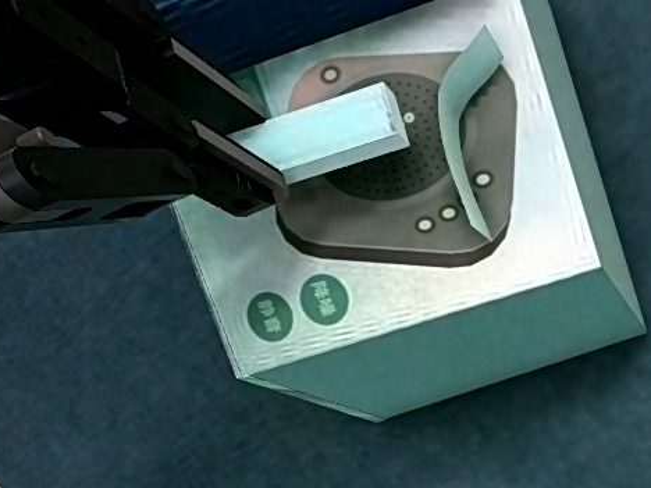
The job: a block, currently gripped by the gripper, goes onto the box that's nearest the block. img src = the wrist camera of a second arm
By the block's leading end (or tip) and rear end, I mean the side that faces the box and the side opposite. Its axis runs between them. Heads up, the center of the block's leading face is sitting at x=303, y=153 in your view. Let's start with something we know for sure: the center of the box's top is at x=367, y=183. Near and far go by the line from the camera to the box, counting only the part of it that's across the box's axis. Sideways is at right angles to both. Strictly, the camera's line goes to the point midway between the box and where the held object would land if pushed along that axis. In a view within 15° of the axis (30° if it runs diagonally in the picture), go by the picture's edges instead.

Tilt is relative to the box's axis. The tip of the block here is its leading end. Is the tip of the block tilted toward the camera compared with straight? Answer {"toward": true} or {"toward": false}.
{"toward": true}
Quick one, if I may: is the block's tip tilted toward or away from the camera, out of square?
Toward
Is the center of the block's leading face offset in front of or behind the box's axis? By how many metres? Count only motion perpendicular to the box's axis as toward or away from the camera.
Behind, 0.012 m
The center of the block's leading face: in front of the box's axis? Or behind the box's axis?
Behind
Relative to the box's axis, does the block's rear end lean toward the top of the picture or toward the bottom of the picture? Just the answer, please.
Up
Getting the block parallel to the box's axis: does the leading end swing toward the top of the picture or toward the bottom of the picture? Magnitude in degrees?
Up, 3°
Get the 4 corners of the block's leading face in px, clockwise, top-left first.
x=200, y=160, x=396, y=95, x=410, y=145, x=214, y=209
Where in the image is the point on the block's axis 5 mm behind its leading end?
x=294, y=144
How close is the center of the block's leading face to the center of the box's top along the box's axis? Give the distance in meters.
0.018 m
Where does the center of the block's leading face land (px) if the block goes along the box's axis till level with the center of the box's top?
x=333, y=176
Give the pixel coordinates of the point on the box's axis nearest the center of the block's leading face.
x=340, y=160
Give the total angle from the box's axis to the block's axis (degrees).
7°
